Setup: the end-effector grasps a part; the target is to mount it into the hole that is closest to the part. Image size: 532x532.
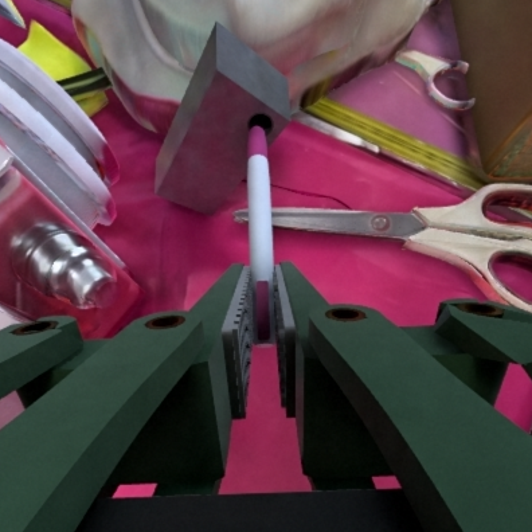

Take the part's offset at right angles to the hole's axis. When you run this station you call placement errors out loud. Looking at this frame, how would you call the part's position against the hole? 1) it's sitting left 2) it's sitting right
1
